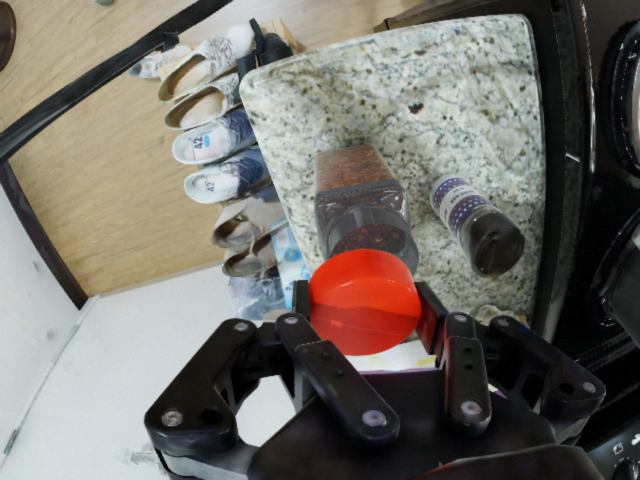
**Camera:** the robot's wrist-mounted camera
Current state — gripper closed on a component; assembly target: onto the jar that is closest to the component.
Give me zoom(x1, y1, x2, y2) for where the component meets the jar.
zoom(240, 150, 480, 390)
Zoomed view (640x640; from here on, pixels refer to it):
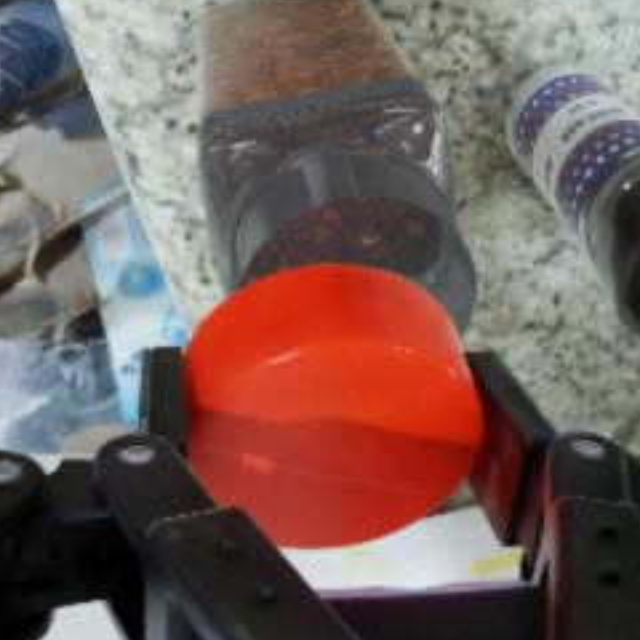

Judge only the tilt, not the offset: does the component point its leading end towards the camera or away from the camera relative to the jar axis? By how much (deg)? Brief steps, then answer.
If it were straight, the component would be seen about 40° from end-on
It's seen about 44° from end-on
Its rear end leans 44 - 40 = 4° away from the camera, so its leading end points towards the camera
Answer: towards, 4°

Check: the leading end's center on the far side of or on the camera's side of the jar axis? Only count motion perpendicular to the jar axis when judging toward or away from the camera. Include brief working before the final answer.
Leading end at (320, 378), jar at (358, 307)
Gap along the axis ≈ 13.1 mm
Pushed straight on, it lands at (312, 338)
Its miss has a component of 19.6 px away from the camera
Scale that way ≈ 3.9 px/mm
Offset = 19.6 / 3.9 = 5.0 mm
Answer: far side
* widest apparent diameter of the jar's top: 246 px
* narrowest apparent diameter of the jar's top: 198 px
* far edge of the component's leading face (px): (342, 468)
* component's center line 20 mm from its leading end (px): (333, 454)
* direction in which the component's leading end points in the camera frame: [-0.03, -0.56, 0.83]
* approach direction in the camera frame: [-0.02, -0.51, 0.86]
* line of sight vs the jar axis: 36°
